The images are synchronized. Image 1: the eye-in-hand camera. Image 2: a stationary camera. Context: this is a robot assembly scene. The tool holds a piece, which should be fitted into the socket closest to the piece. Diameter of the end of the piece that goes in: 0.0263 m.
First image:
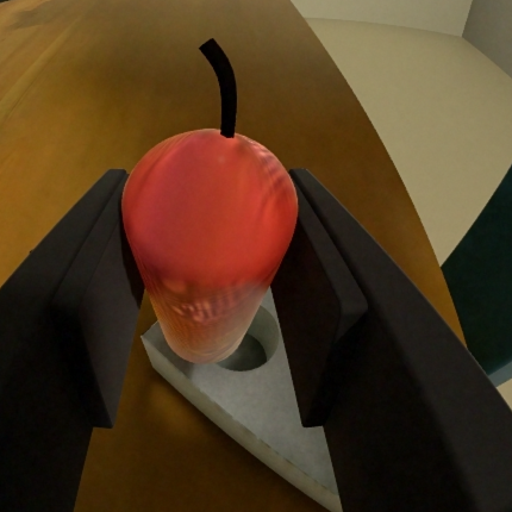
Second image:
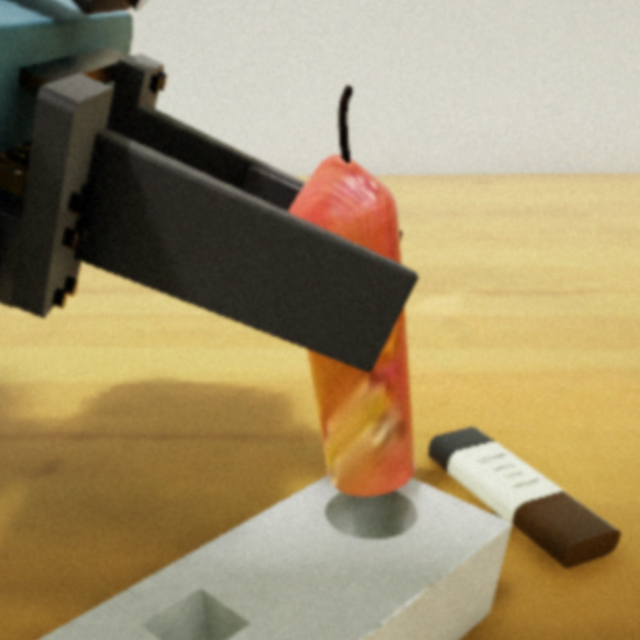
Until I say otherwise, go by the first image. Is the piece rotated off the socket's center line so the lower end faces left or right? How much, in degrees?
Left, 1°

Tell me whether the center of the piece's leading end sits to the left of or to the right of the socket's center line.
Left

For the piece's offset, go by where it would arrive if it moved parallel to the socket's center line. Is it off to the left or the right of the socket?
left

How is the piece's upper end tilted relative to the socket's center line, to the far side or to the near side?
Near side
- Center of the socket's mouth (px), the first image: [239, 333]
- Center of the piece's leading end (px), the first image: [203, 324]
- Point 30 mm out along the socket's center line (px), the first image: [248, 289]
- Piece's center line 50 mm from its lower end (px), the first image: [205, 257]
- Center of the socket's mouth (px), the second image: [371, 511]
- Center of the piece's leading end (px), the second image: [372, 472]
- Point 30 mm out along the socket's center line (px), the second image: [378, 417]
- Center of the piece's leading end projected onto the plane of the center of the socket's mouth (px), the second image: [370, 489]
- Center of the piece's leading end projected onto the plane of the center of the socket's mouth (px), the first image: [203, 332]
